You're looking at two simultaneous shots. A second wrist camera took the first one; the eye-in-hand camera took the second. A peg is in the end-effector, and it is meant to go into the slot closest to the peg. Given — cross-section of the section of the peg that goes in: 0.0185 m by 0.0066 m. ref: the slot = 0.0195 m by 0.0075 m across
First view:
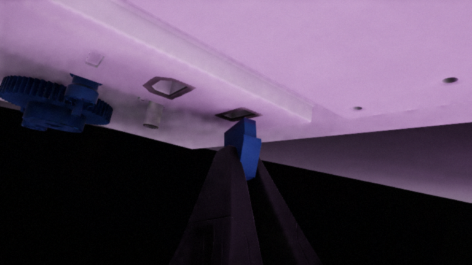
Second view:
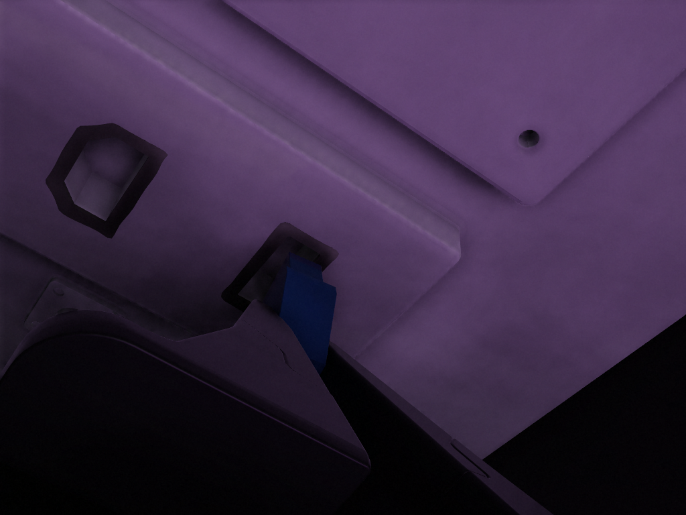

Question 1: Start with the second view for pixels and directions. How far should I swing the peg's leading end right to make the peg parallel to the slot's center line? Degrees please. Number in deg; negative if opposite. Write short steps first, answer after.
Leading end at (283, 298)
10 mm back along its center line: (284, 326)
If it were straight, that would be at (276, 336)
The difference has a component of 6.0 px right
At about 5.66 px/mm, that's 6.0 / 5.66 = 1.1 mm
Its back end leans asin(1.1 / 10) = 6° that way, so its leading end points left
So: 6

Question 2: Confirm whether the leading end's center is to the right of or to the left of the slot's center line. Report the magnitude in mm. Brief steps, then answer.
Leading end at (283, 298), slot at (277, 276)
Gap along the axis ≈ 5.5 mm
Pushed straight in, it lands at (286, 279)
Its miss has a component of 10.3 px right
Scale that way ≈ 5.21 px/mm
Offset = 10.3 / 5.21 = 2.0 mm
So: Right, 2.0 mm

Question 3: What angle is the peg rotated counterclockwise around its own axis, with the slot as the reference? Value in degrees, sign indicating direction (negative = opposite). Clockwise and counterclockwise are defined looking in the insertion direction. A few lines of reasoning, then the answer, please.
Across its leading end, its midline runs from (267, 292) to (299, 305)
Matched to the slot, that would run from (268, 290) to (298, 307)
So it's rolled about 8° counterclockwise
So: 8

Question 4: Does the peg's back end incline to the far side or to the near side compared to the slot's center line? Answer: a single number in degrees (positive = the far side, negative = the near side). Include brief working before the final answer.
If it were straight, the peg would be seen about 42° from end-on
It's seen about 29° from end-on
Its back end leans 42 - 29 = 13° to the near side, so its leading end points to the far side
So: -13

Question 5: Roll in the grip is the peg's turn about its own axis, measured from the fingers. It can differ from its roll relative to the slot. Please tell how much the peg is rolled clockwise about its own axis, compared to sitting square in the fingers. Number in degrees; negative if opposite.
-8

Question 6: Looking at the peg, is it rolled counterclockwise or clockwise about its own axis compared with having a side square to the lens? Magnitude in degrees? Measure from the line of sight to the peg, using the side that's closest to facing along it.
Clockwise, 28°
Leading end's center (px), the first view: (239, 127)
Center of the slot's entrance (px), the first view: (237, 115)
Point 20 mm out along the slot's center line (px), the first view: (231, 155)
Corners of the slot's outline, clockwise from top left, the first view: (219, 115), (244, 109), (256, 114), (231, 120)
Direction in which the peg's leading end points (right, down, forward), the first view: [-0.02, -0.90, 0.44]
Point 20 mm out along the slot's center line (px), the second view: (262, 350)
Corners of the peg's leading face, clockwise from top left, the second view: (289, 251), (321, 265), (277, 343), (246, 331)
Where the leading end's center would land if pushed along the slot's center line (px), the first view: (240, 116)
